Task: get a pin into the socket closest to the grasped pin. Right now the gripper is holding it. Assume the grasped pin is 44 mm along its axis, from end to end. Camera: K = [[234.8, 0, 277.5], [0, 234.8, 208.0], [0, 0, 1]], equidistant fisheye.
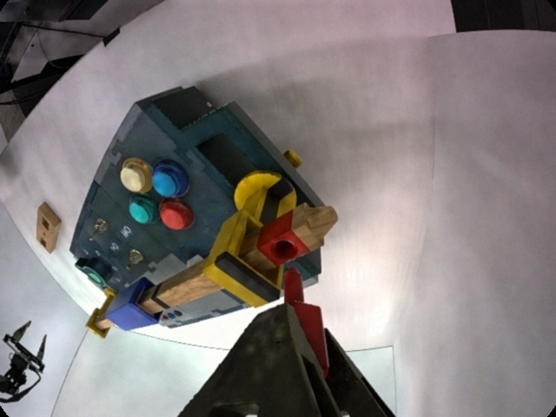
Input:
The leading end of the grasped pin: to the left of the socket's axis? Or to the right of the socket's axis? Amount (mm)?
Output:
4 mm right

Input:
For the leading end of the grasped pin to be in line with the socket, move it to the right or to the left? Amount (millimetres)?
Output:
4 mm left

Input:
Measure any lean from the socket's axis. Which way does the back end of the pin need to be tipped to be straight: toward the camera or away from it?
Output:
The back end needs to be tipped away from the camera.

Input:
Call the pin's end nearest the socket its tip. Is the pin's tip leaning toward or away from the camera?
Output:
It's leaning away from the camera.

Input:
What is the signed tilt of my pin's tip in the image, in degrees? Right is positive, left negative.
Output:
-6°

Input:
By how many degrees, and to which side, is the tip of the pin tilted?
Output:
6° to the left

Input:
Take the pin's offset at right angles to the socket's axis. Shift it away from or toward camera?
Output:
Away

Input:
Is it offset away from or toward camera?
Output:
Toward
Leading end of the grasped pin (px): (292, 269)
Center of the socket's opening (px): (283, 250)
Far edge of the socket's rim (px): (283, 258)
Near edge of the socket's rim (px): (284, 240)
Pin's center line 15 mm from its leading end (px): (294, 299)
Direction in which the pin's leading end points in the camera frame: [0.01, -0.50, 0.86]
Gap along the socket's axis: 14 mm
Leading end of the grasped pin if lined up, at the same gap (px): (280, 274)
